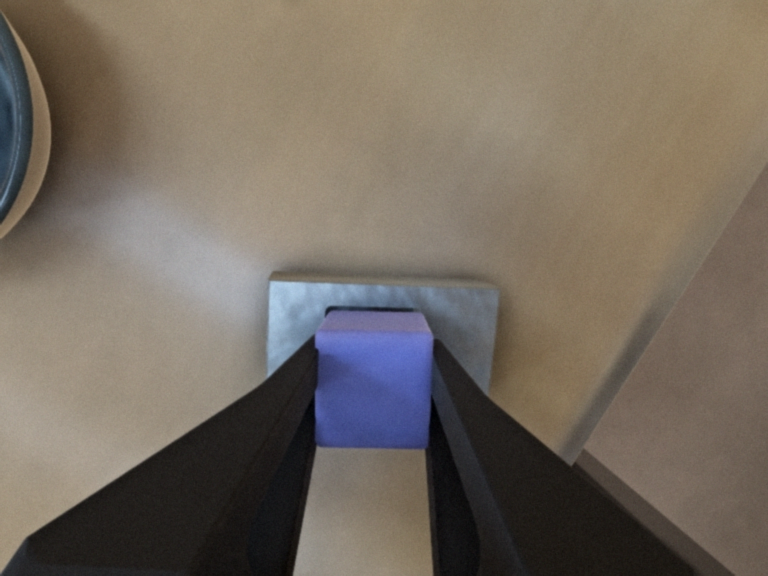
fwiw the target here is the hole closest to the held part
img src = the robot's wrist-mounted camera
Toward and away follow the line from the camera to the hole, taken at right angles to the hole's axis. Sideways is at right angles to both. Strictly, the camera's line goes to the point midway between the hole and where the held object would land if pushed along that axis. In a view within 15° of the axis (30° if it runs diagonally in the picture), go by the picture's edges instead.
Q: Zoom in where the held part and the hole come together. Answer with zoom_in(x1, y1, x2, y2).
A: zoom_in(290, 210, 470, 390)
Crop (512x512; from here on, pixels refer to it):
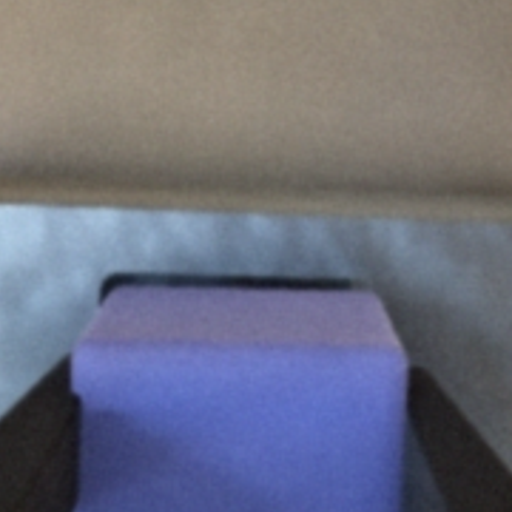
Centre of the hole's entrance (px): [233, 418]
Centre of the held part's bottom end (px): [242, 425]
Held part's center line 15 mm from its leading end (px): [238, 474]
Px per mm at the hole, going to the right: 9.2
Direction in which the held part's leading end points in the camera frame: [0.00, -0.14, 0.99]
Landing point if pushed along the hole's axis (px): [237, 415]
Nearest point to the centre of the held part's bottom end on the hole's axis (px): [237, 427]

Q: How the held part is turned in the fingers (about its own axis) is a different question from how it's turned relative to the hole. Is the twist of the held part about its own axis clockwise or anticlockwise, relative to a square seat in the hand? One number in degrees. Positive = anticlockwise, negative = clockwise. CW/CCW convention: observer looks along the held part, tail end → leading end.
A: 2

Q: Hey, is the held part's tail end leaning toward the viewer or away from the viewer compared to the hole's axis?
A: Toward

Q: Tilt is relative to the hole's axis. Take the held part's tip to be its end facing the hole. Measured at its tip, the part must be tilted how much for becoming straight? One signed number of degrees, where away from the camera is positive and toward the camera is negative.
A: -5°

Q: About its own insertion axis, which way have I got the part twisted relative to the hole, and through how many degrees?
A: Counterclockwise, through 2 degrees.

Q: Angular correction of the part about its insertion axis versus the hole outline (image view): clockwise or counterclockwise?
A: clockwise

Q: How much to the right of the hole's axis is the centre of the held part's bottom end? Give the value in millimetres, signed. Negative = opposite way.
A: 0.6
